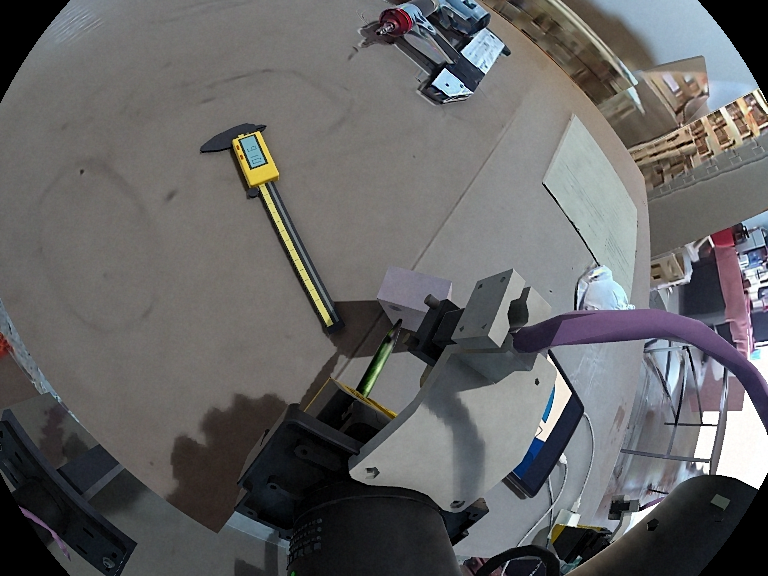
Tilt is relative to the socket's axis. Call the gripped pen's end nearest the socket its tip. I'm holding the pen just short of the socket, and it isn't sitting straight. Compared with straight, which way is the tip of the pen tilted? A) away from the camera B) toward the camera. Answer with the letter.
A
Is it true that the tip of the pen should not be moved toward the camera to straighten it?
No
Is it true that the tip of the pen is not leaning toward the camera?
Yes
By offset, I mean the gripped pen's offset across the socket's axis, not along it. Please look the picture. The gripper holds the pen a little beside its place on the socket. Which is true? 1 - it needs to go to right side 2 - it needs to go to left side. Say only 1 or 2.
2
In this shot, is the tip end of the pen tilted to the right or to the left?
It's tilted to the right.
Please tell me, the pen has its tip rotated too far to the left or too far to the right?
Too far to the right.
